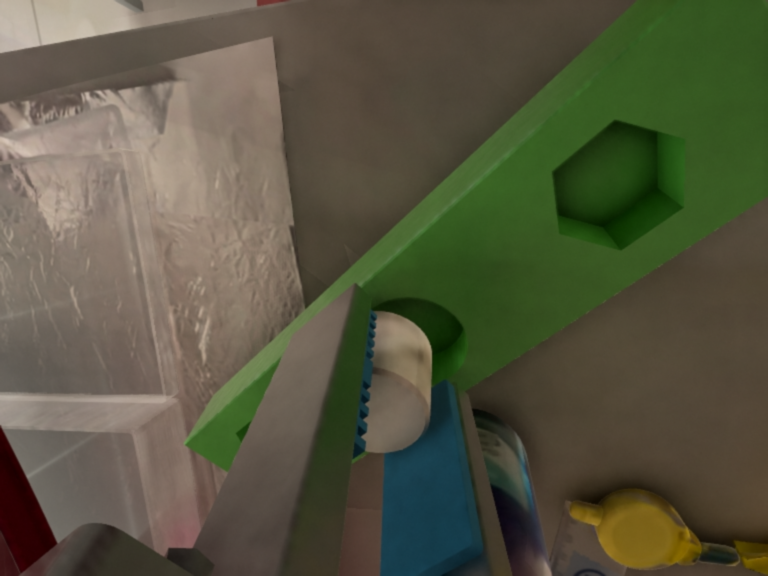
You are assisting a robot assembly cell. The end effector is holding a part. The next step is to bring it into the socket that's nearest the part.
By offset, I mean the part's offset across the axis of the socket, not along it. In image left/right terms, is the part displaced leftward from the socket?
Yes
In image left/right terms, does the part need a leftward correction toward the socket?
No
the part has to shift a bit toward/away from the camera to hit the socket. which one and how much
toward, 1.5 mm
